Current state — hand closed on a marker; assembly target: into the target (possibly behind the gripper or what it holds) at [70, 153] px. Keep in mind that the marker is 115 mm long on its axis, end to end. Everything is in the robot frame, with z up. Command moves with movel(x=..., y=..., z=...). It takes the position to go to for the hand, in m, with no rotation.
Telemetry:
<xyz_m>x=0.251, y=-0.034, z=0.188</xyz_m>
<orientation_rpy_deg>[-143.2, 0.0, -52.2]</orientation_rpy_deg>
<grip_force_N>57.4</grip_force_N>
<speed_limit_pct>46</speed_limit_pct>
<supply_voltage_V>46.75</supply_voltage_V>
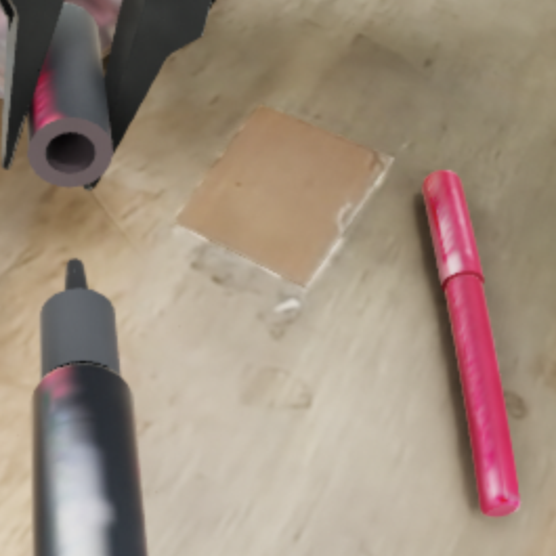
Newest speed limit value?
46%
